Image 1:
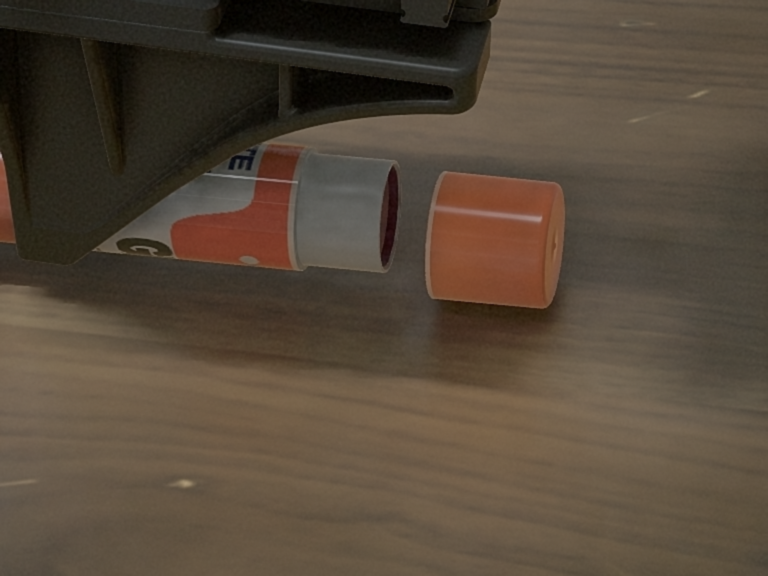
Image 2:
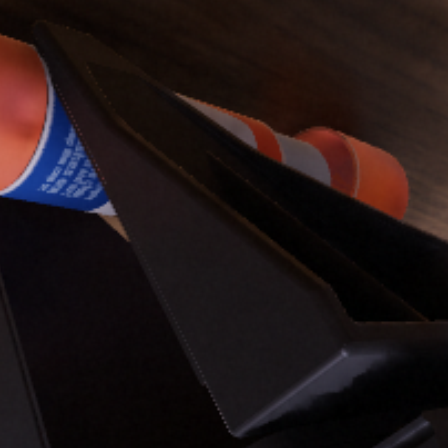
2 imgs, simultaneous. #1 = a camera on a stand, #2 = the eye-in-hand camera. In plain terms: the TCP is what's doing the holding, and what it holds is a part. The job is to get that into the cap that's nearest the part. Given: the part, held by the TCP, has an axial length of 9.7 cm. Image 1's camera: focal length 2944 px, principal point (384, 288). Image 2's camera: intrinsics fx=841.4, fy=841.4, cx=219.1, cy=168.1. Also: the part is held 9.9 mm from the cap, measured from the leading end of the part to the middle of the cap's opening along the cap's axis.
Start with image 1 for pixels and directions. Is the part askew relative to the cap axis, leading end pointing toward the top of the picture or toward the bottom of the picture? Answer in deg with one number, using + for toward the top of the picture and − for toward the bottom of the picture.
0
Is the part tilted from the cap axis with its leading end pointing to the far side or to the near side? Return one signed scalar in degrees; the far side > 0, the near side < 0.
1
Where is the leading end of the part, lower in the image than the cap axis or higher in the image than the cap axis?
Higher
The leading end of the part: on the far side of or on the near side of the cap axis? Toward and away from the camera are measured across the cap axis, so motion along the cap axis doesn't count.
Near side
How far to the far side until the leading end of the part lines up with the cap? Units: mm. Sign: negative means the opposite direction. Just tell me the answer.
3.8
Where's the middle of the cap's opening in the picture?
(438, 234)
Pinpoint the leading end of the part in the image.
(390, 216)
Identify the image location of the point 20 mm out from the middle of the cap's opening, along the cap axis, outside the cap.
(347, 226)
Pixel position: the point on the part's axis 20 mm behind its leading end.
(299, 208)
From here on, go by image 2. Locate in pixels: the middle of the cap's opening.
(311, 180)
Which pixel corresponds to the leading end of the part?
(290, 190)
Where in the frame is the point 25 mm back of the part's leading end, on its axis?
(218, 172)
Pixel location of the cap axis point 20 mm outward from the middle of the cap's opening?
(259, 163)
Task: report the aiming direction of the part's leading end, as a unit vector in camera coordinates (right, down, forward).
[0.68, 0.18, 0.71]
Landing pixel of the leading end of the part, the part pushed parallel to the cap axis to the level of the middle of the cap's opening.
(314, 197)
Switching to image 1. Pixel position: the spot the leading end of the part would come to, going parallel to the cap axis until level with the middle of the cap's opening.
(436, 221)
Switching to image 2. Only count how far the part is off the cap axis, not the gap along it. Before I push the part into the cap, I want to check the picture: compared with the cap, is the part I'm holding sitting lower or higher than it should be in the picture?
lower
